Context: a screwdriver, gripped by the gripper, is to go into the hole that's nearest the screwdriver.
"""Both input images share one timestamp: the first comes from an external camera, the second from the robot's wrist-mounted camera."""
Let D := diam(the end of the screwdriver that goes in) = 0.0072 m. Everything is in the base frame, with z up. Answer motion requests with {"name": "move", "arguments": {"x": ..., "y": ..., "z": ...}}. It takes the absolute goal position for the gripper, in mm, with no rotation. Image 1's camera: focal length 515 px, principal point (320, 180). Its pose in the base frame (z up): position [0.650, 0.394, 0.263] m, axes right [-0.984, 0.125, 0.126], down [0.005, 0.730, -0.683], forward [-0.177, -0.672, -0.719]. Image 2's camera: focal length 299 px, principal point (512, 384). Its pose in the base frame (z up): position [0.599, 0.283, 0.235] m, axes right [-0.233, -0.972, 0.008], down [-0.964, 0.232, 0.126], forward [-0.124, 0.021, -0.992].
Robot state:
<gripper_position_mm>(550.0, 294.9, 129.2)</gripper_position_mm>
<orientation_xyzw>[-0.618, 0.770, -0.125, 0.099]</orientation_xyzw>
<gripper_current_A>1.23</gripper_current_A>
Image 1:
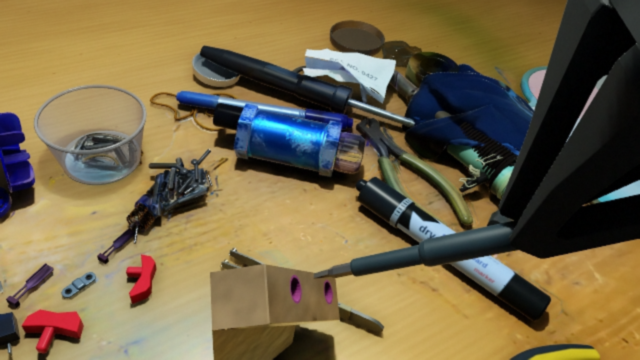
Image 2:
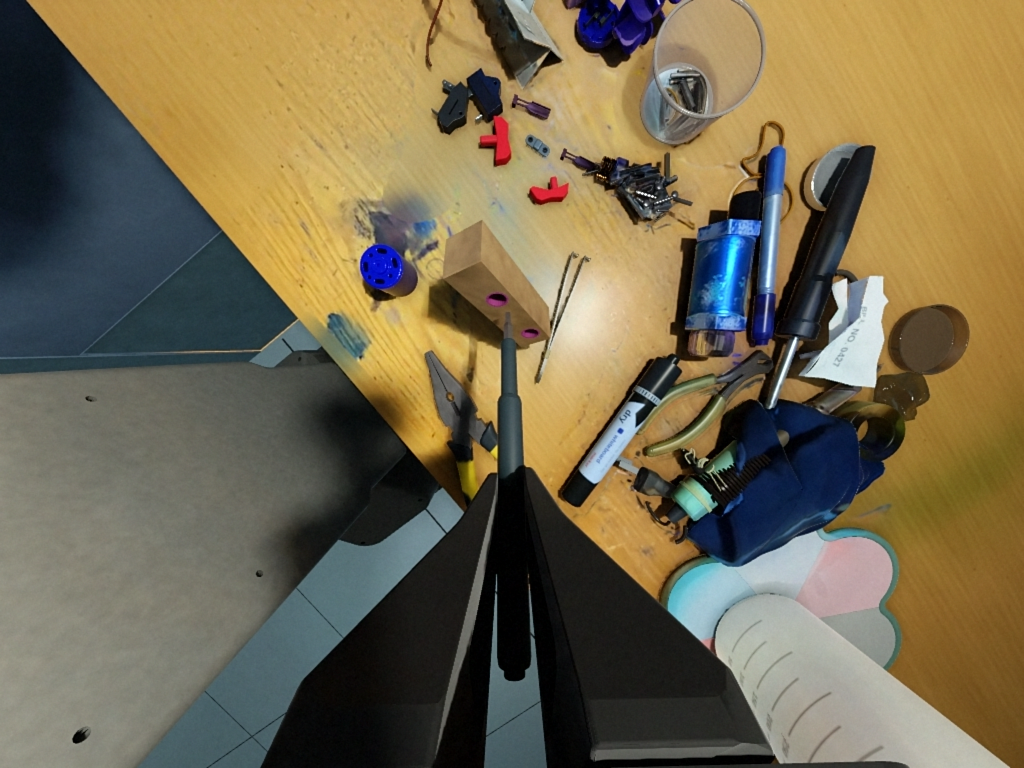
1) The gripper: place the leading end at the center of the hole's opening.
{"name": "move", "arguments": {"x": 557.5, "y": 298.6, "z": 125.8}}
